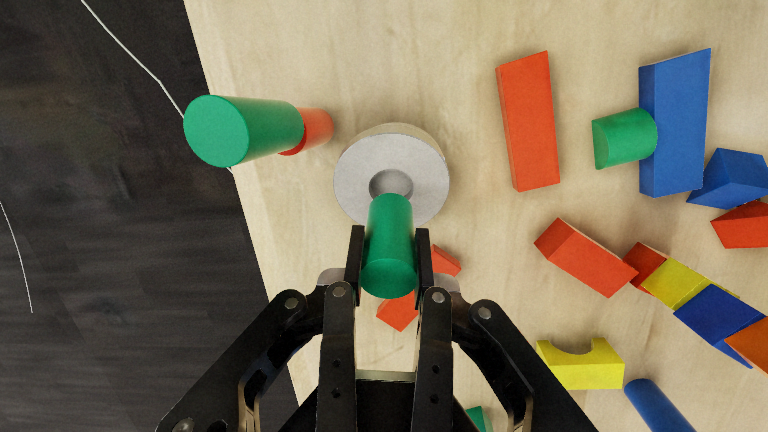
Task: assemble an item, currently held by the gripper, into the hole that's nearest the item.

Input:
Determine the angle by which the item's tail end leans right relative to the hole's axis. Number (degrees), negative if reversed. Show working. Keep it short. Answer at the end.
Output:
Leading end at x=390, y=211
50 mm back along its center line: x=388, y=266
If it were straight, that would be at x=389, y=268
The difference has a component of 0.8 px left
At about 1.91 px/mm, that's 0.8 / 1.91 = 0.4 mm
Its tail end leans asin(0.4 / 50) = 0° that way
=> 0
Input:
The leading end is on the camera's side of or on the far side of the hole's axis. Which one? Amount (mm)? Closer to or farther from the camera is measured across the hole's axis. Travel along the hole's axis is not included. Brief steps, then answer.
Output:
Leading end at x=390, y=211, hole at x=391, y=188
Gap along the axis ≈ 21.2 mm
Pushed straight in, it lands at x=390, y=193
Its miss has a component of 4.7 px away from the camera
Scale that way ≈ 1.17 px/mm
Offset = 4.7 / 1.17 = 4.0 mm
=> 4.0 mm to the far side
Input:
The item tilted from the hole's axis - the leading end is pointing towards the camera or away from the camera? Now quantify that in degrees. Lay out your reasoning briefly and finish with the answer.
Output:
Leading end at x=390, y=211
50 mm back along its center line: x=388, y=266
If it were straight, that would be at x=389, y=268
The difference has a component of 2.4 px towards the camera
At about 1.3 px/mm, that's 2.4 / 1.3 = 1.8 mm
Its tail end leans asin(1.8 / 50) = 2° that way, so its leading end points away from the camera
=> 2° away
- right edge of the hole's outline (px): x=413, y=189
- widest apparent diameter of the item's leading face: 44 px
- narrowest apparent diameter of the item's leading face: 36 px
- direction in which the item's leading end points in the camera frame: [0.04, -0.58, 0.81]
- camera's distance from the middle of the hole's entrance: 20.4 cm
